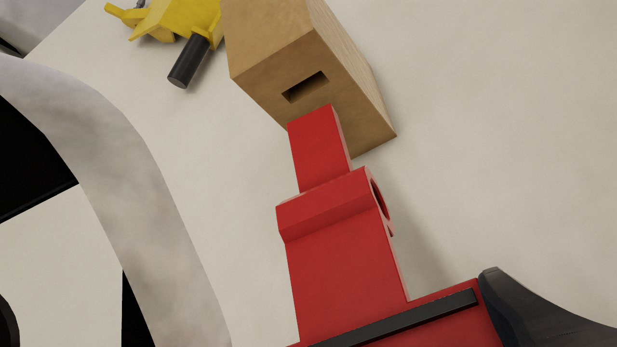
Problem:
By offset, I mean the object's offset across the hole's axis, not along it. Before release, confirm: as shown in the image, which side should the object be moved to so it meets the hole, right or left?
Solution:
Right
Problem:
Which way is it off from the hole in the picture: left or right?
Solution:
Left
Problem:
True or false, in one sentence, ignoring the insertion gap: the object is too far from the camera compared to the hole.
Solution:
False, it is not too far from the camera.
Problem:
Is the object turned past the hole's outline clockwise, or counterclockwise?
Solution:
clockwise
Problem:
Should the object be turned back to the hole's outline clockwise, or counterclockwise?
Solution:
counterclockwise
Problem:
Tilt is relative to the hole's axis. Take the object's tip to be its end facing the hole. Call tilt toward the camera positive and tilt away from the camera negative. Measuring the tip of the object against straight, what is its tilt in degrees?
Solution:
-3.9°
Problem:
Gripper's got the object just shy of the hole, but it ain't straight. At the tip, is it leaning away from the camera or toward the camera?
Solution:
Away
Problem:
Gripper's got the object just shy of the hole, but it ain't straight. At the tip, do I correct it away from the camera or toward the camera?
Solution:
Toward
